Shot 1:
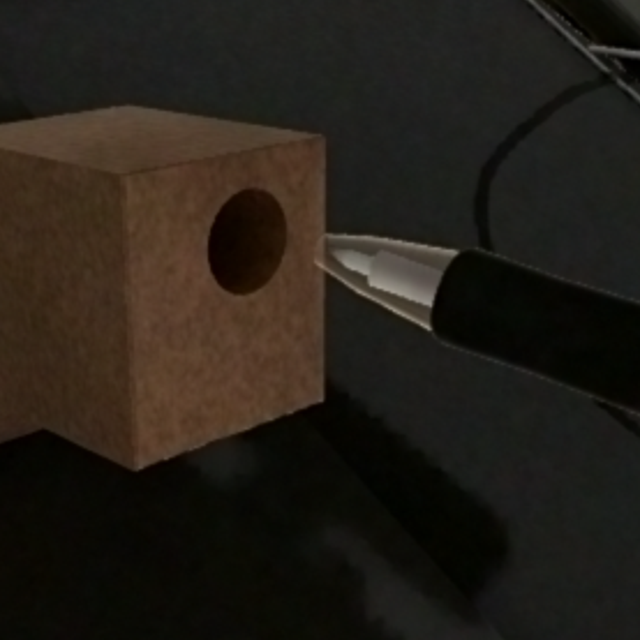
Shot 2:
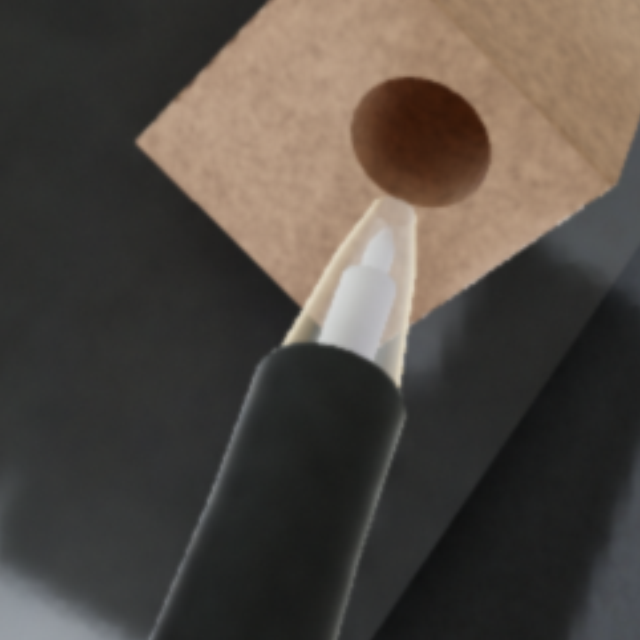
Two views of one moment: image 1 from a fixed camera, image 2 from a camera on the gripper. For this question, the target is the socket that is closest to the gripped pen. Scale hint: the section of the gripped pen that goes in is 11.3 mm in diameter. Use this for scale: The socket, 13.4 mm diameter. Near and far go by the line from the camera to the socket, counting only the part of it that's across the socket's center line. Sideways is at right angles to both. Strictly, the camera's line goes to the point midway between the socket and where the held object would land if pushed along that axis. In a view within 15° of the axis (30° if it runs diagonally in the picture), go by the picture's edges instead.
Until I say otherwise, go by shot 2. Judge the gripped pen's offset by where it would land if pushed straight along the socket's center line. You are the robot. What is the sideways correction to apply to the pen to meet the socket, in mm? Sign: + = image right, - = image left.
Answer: -1.4 mm

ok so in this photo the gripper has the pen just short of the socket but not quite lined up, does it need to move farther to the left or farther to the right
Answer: farther to the left

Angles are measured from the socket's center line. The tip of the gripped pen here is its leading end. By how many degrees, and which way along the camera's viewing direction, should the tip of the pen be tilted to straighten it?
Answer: 14° away from the camera

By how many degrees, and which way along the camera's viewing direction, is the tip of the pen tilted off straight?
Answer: 14° toward the camera

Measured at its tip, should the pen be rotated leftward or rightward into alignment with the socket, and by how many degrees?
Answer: Rightward, 11°

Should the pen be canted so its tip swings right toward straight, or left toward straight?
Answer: Right
